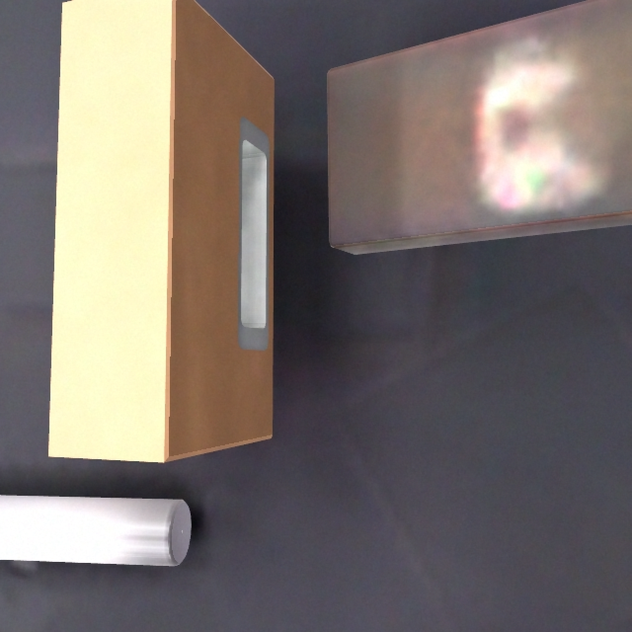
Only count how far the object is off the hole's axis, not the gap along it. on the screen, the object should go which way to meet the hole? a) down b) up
a

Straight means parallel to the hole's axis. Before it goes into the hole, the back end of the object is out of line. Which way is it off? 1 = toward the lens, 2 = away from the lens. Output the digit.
1

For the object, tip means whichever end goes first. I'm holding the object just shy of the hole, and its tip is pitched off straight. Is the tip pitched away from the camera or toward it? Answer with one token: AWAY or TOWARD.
AWAY

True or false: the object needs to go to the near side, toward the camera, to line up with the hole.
True

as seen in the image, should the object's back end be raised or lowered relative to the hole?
it should be lowered.
